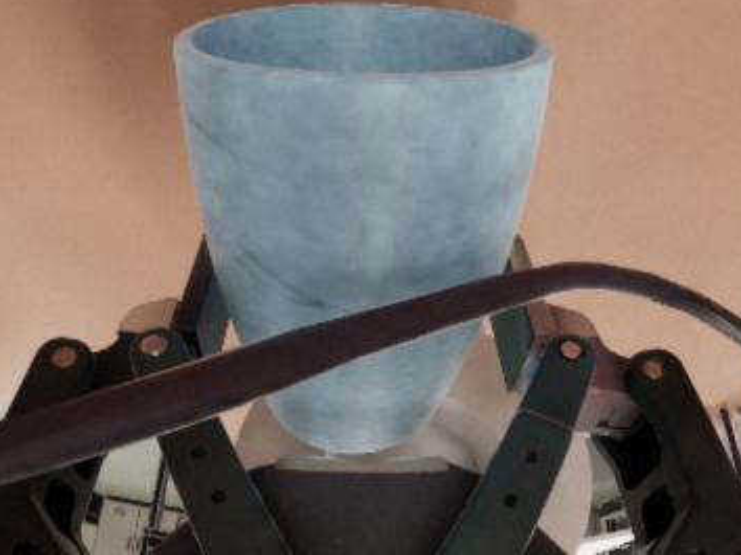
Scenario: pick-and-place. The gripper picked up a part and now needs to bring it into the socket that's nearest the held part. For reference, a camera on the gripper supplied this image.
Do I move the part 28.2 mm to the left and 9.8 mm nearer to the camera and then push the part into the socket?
No. That move goes the wrong way. Tilt the part's rear end 3.8° to the right and 17.2° nearer to the camera, pivoting on its leading end. Shift the part 28.2 mm to the right and 9.8 mm nearer to the camera. Then guide it straight in.

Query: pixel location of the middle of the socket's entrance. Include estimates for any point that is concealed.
[417, 473]

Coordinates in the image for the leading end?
[352, 386]

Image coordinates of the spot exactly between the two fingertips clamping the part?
[358, 239]

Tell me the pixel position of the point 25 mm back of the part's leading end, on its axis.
[355, 327]

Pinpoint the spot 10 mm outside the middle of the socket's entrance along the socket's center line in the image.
[420, 467]

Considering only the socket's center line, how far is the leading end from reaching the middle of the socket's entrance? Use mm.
Unclear at this size: about 41 to 63 mm. A closer look would settle it.

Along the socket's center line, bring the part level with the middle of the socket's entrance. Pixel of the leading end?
[350, 435]

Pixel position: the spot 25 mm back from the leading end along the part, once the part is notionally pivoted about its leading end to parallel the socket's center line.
[354, 349]

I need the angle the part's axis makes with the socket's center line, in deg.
17.6
